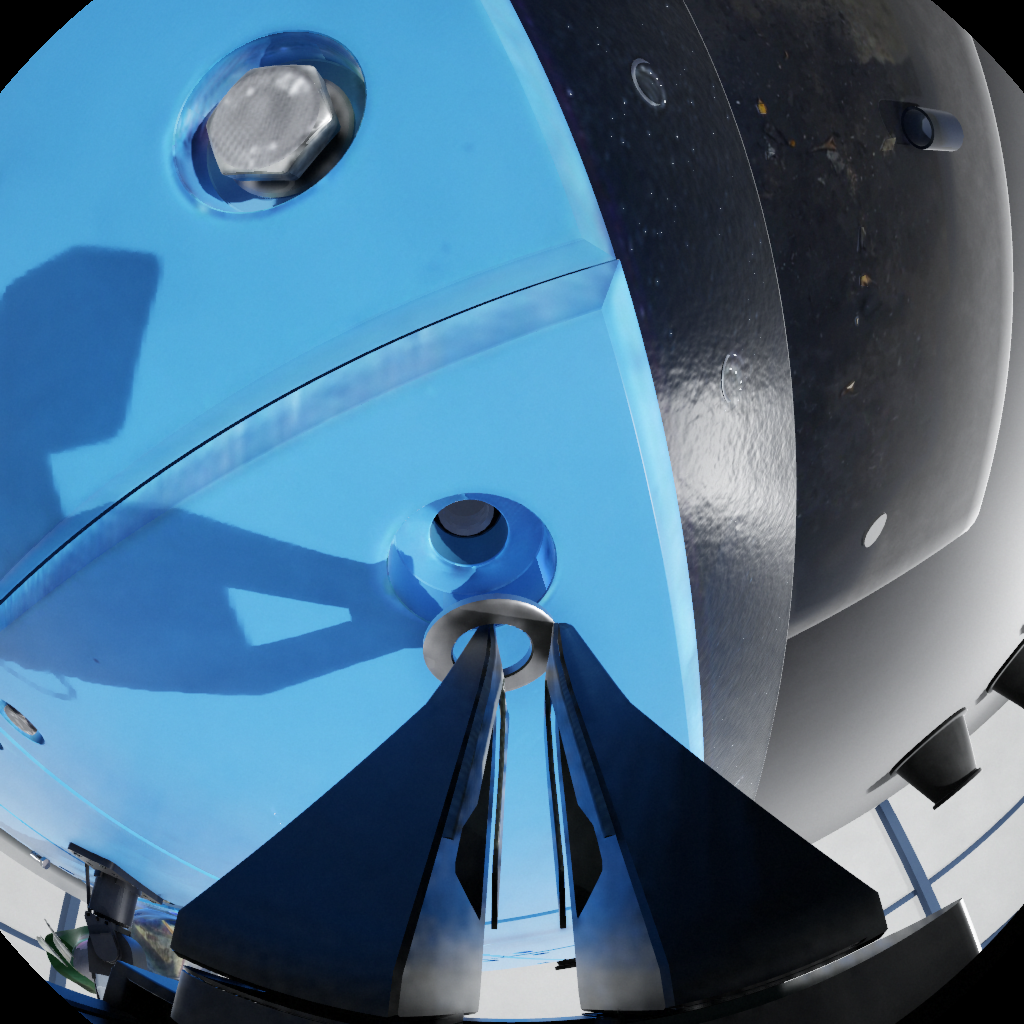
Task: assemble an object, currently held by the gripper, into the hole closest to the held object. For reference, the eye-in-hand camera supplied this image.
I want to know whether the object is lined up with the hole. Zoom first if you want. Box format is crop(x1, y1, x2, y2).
crop(350, 440, 690, 780)
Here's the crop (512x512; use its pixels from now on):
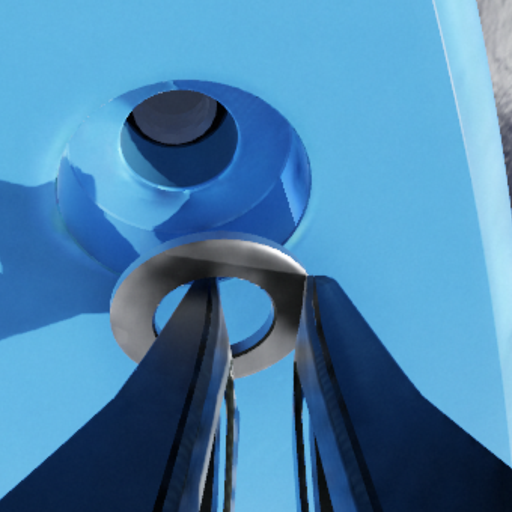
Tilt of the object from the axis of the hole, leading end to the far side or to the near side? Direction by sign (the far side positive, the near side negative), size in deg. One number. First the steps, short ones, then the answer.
If it were straight, the object would be seen about 46° from end-on
It's seen about 46° from end-on
Its back end leans 46 - 46 = 0°
Final answer: 0
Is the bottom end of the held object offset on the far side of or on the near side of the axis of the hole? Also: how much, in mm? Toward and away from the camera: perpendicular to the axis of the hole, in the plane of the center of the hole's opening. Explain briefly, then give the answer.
Leading end at (212, 308), hole at (184, 195)
Gap along the axis ≈ 16.1 mm
Pushed straight in, it lands at (203, 238)
Its miss has a component of 44.7 px to the far side
Scale that way ≈ 4.86 px/mm
Offset = 44.7 / 4.86 = 9.2 mm
Final answer: 9.2 mm to the far side
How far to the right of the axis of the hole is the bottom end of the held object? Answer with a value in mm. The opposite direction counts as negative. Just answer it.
2.3
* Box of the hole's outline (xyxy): [56, 82, 310, 286]
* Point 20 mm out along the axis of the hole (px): (193, 283)
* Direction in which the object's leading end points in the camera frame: [-0.13, -0.48, 0.87]
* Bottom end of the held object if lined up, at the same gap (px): (191, 264)
